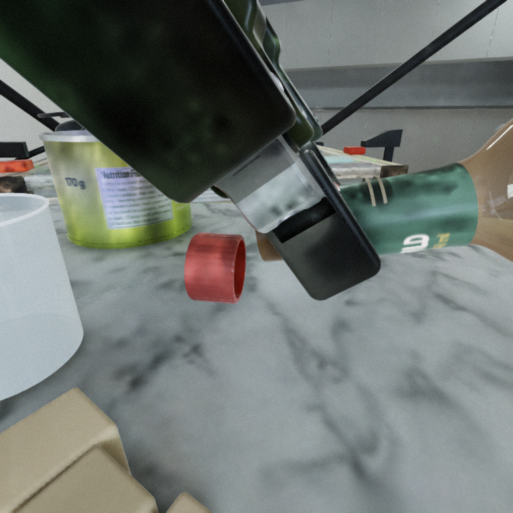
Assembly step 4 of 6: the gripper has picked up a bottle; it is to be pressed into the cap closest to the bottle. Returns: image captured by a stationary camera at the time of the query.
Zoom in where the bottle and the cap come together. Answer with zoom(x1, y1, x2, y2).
zoom(180, 160, 440, 420)
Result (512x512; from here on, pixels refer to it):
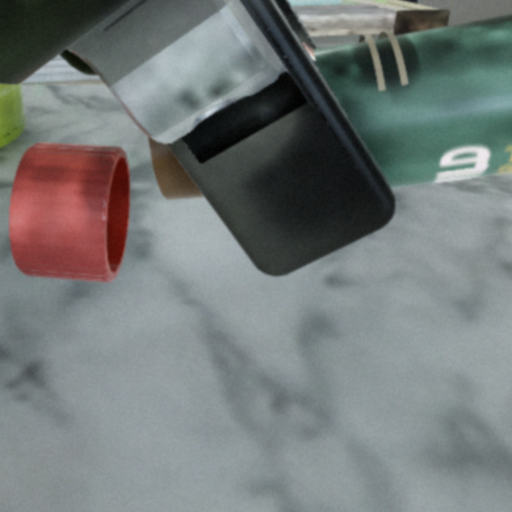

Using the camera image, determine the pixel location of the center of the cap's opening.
(118, 214)

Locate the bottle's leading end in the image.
(161, 145)

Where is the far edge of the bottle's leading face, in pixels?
(172, 148)

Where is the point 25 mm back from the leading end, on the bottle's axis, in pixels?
(311, 122)

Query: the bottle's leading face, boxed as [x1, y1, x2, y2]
[145, 89, 174, 201]

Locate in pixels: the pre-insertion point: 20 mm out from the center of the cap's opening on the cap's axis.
(233, 222)

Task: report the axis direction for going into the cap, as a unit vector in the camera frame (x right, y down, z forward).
[-0.99, -0.06, 0.14]

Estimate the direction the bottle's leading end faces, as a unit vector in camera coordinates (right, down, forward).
[-0.96, 0.13, 0.23]

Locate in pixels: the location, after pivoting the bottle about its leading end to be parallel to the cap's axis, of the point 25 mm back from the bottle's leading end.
(311, 152)

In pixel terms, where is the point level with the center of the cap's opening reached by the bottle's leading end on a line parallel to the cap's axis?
(120, 143)

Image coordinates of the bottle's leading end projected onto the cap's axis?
(158, 217)

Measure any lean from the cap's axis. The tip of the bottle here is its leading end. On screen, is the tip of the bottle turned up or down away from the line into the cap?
down

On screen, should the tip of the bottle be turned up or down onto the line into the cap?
up

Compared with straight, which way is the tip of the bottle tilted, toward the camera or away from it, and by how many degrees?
Away from the camera, 5°

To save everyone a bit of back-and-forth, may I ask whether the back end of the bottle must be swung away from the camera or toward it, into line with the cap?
Away

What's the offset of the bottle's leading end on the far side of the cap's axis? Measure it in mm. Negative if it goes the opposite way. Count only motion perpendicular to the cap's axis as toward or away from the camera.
-2
